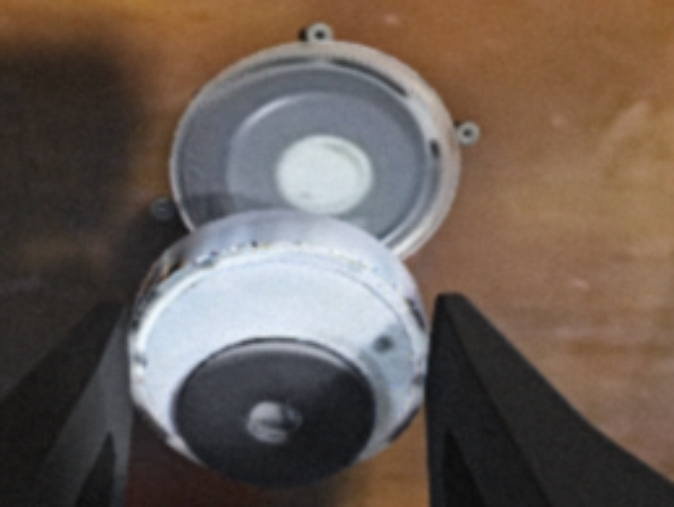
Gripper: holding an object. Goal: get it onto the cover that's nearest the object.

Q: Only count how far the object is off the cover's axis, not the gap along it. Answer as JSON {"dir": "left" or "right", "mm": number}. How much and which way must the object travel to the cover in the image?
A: {"dir": "right", "mm": 5.4}
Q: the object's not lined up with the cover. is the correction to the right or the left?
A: to the right
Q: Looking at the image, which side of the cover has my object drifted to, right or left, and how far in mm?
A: Left, 5.4 mm
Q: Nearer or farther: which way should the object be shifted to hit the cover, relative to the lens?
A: Nearer
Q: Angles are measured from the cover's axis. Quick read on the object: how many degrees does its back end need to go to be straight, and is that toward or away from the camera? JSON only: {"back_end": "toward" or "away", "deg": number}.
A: {"back_end": "away", "deg": 2}
